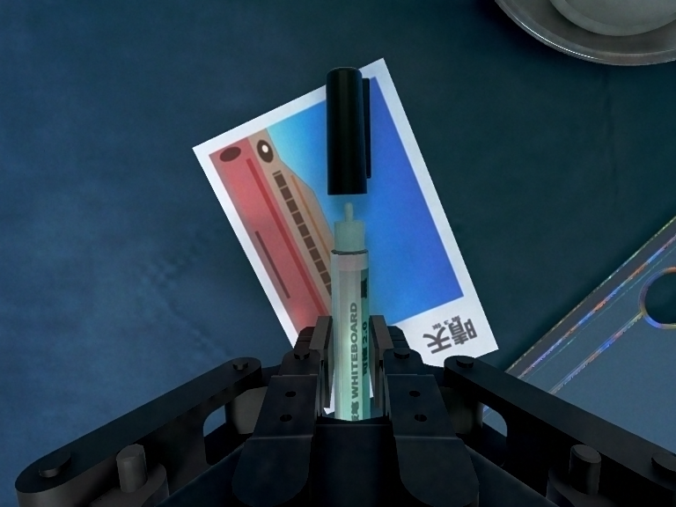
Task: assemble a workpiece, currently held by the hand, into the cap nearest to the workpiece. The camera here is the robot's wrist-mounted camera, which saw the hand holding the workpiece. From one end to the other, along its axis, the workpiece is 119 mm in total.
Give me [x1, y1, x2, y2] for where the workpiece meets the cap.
[250, 150, 410, 310]
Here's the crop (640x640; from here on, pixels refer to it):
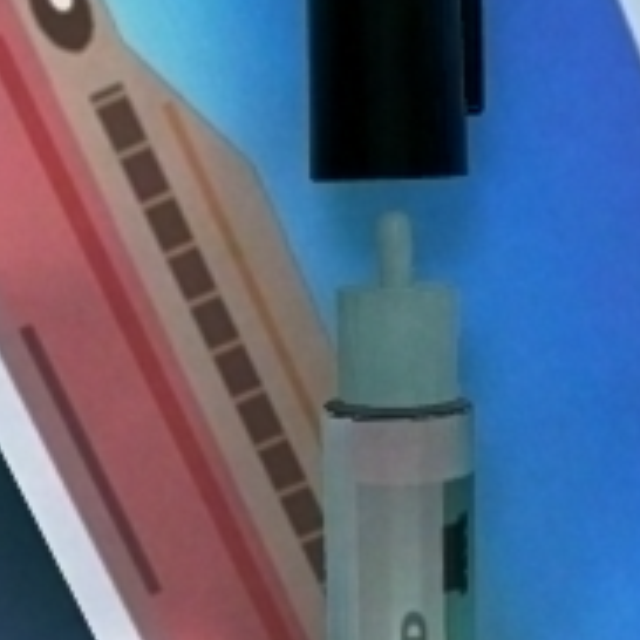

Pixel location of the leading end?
[394, 209]

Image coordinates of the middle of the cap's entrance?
[389, 178]

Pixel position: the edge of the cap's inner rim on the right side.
[458, 176]

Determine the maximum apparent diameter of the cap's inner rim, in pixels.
136

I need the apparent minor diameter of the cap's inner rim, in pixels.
3

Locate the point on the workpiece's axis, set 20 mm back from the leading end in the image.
[398, 404]

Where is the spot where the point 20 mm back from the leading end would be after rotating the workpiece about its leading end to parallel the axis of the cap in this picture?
[400, 404]

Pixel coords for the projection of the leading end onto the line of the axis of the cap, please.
[390, 209]

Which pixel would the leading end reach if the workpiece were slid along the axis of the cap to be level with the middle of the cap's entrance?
[393, 178]

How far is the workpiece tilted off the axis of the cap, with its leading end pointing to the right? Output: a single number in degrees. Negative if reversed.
1
